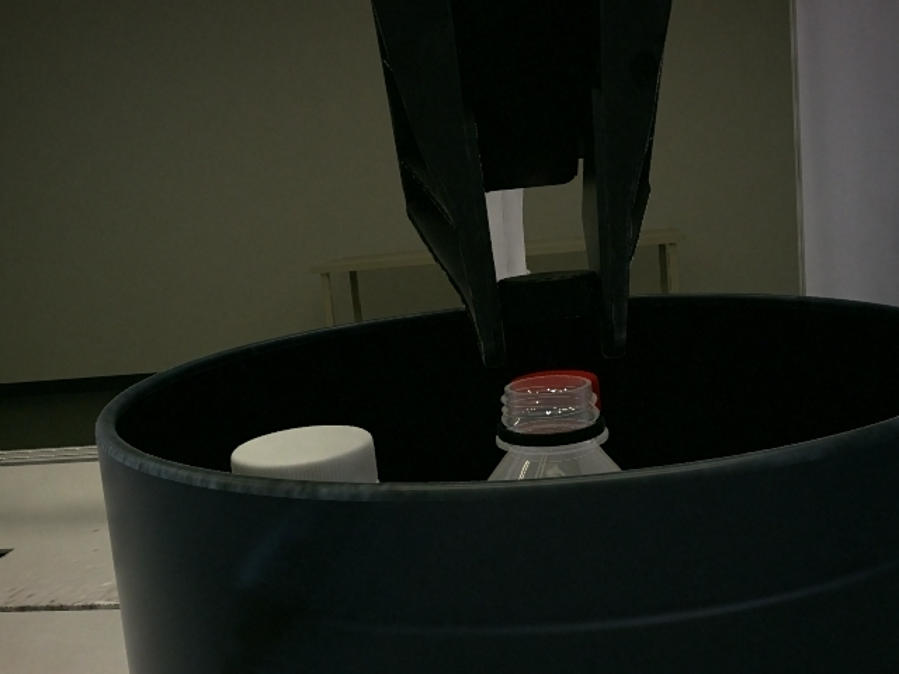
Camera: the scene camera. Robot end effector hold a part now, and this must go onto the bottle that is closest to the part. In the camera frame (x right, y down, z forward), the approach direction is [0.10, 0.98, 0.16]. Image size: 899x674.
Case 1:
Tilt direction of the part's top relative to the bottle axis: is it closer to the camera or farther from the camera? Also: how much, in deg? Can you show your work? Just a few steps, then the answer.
If it were straight, the part would be seen about 82° from end-on
It's seen about 83° from end-on
Its top leans 83 - 82 = 1° farther from the camera, so its lower end points closer to the camera
Answer: Farther, 1°
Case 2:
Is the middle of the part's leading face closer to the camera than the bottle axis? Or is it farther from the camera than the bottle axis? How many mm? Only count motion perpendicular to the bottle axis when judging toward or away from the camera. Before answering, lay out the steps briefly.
Lower end at (549, 314), bottle at (547, 384)
Gap along the axis ≈ 18.3 mm
Pushed straight on, it lands at (554, 374)
Its miss has a component of 9.0 px farther from the camera
Scale that way ≈ 0.73 px/mm
Offset = 9.0 / 0.73 = 12.3 mm
Answer: Farther, 12.3 mm
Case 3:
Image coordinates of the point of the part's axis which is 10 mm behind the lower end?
(546, 280)
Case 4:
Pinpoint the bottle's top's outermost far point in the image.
(547, 375)
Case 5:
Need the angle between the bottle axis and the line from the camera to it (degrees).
77°
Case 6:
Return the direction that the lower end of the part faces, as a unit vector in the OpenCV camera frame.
[0.10, 0.99, 0.13]
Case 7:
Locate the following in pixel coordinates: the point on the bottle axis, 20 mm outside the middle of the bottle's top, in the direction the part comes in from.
(541, 315)
